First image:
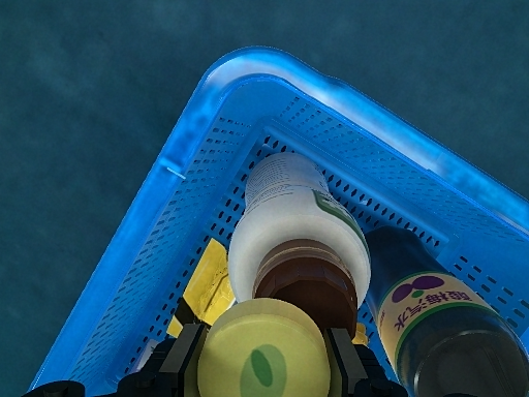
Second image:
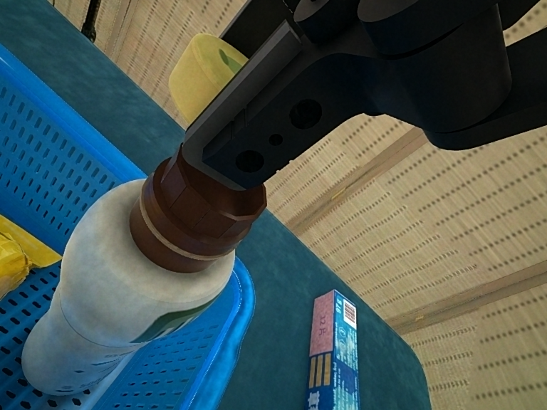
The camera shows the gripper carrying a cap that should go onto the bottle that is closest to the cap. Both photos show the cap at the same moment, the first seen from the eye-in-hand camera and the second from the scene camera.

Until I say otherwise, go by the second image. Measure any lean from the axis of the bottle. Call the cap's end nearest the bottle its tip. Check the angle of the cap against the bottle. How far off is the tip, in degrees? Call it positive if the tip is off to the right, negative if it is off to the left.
-3°
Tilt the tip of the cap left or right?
Right
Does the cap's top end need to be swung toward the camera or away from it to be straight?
The top end needs to be swung toward the camera.
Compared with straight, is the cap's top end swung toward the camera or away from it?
The top end is swung away from the camera.
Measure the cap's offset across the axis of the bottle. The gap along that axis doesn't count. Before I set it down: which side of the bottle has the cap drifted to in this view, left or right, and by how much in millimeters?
Left, 11.8 millimeters
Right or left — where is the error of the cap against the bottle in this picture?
Left
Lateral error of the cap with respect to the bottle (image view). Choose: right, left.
Left
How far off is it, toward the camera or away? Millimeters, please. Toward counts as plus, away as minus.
-11.3 mm
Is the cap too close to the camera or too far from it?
Too far
